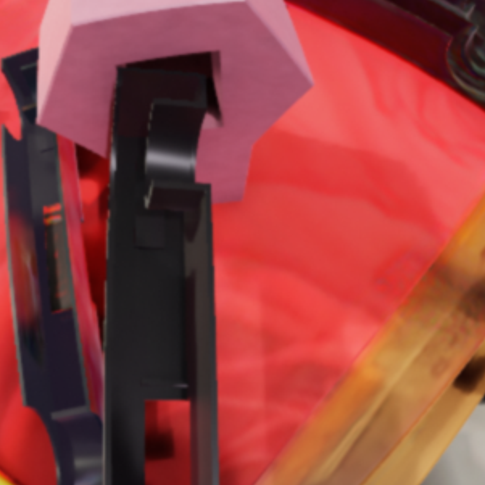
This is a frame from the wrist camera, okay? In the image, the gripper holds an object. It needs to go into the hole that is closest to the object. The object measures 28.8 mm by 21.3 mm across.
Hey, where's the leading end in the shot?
(154, 105)
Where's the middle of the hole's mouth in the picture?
(174, 97)
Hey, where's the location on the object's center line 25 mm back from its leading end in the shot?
(154, 178)
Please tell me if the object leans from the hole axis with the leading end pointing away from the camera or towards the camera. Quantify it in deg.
1 degree away
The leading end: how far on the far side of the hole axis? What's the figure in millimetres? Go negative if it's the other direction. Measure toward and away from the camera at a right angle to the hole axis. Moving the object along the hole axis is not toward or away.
-1
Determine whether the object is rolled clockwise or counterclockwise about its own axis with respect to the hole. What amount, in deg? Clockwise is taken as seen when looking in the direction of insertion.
14 degrees clockwise
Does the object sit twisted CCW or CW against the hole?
It sits twisted 14° CW.
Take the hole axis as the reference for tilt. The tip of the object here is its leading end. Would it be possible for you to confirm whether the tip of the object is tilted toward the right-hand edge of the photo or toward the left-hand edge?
It is tilted toward the right-hand edge.
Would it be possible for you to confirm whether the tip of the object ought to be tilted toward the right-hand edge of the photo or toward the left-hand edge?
It ought to be tilted toward the left-hand edge.
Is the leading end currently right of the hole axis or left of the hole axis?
Left
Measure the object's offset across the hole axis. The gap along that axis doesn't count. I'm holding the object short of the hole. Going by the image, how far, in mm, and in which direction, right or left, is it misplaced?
5 mm, left
